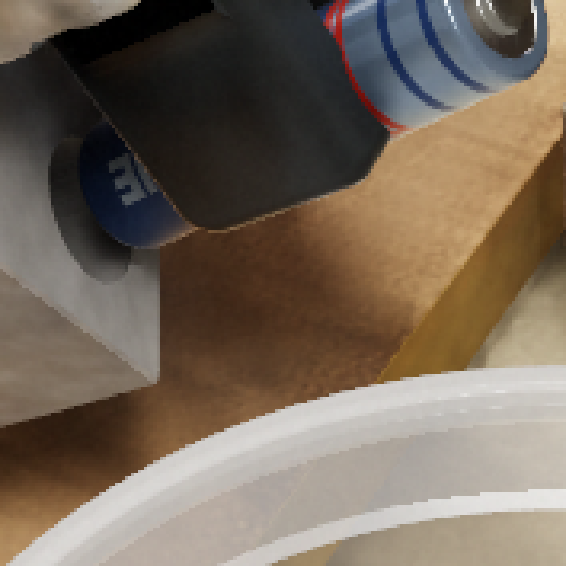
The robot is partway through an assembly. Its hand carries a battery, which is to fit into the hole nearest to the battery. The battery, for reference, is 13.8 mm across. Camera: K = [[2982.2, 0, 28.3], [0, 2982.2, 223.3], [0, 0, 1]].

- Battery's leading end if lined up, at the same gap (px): (111, 203)
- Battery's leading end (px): (127, 184)
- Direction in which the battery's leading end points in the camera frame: [-0.63, 0.31, 0.71]
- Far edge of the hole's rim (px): (125, 198)
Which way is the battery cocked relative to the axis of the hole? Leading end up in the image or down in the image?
Down
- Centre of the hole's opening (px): (91, 210)
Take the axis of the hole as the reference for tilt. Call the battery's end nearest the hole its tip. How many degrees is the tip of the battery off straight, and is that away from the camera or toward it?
16°, away from the camera
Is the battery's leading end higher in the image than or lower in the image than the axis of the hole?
Higher
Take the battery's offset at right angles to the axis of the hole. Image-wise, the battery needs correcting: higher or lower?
Lower
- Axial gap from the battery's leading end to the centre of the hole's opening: 2.4 mm
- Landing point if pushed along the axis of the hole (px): (107, 191)
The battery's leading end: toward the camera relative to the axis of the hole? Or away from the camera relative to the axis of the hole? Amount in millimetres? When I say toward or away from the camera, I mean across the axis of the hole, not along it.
Away, 4.4 mm
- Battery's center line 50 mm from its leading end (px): (505, 2)
